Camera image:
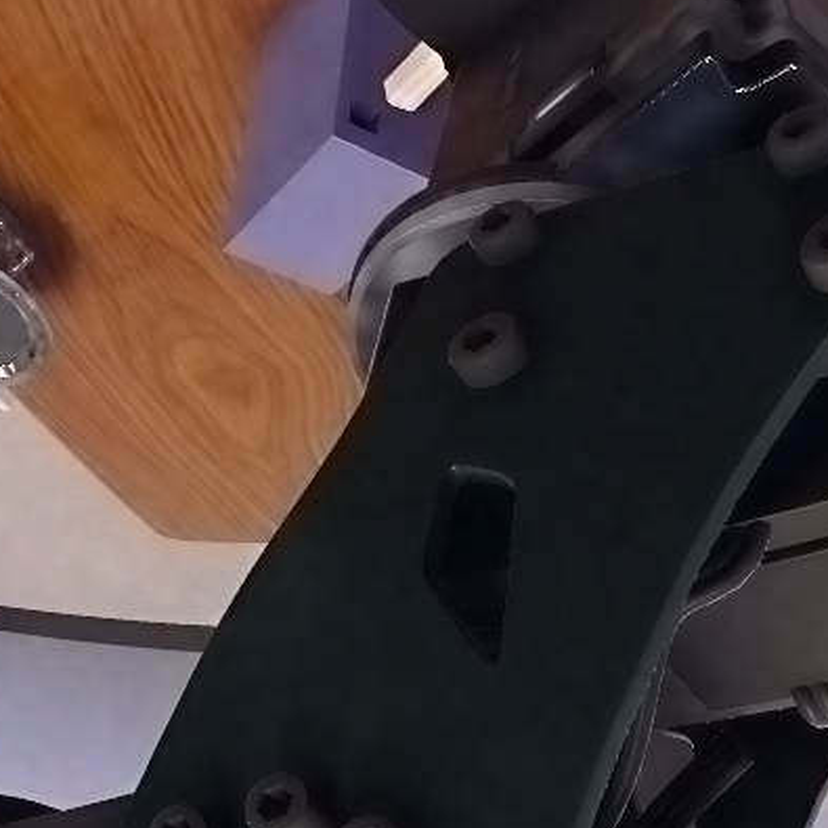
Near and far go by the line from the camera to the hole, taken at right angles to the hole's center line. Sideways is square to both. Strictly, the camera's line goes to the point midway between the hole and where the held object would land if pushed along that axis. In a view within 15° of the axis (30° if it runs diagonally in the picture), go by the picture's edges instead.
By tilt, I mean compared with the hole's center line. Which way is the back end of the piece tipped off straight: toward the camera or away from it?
The back end is tipped away from the camera.
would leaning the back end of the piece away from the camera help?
no
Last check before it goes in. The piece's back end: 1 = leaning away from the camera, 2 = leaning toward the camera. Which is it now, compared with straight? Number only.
1
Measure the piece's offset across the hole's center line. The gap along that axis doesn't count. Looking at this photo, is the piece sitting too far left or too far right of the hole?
It's sitting too far right.
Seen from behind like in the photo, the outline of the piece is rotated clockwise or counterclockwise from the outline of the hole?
counterclockwise
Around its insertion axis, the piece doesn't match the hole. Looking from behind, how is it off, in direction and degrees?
Counter-clockwise by 9°
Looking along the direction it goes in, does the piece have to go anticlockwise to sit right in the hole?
No
